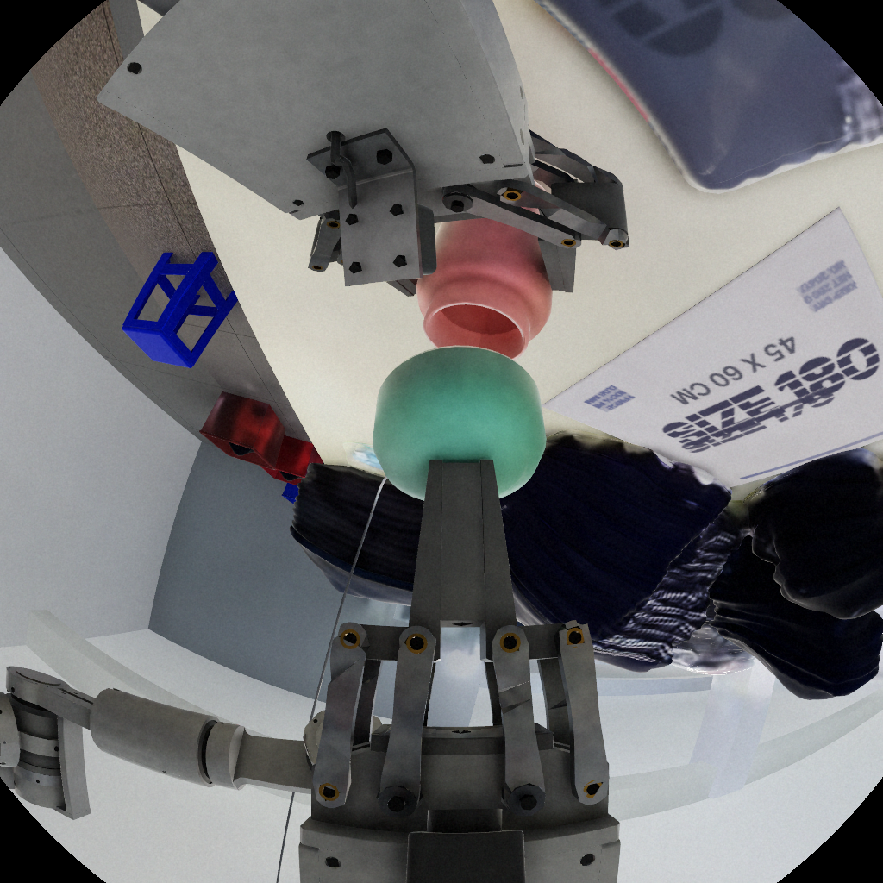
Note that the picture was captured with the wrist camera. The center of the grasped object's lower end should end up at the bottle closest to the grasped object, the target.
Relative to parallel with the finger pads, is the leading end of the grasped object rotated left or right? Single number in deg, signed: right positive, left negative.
0
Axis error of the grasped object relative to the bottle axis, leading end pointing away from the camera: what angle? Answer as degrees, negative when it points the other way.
19
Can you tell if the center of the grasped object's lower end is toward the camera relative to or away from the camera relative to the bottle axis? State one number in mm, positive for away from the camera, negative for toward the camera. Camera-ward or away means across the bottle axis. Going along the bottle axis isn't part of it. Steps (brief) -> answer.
Leading end at (458, 405), bottle at (474, 336)
Gap along the axis ≈ 47.1 mm
Pushed straight on, it lands at (477, 326)
Its miss has a component of 10.2 px toward the camera
Scale that way ≈ 1.14 px/mm
Offset = 10.2 / 1.14 = 8.9 mm
Answer: -8.9
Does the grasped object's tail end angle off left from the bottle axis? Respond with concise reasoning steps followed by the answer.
Leading end at (458, 405)
30 mm back along its center line: (459, 458)
If it were straight, that would be at (444, 467)
The difference has a component of 12.7 px right
At about 2.4 px/mm, that's 12.7 / 2.4 = 5.3 mm
Its tail end leans asin(5.3 / 30) = 10° that way, so its leading end points left
Answer: no
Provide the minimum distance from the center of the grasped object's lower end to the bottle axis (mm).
8.9
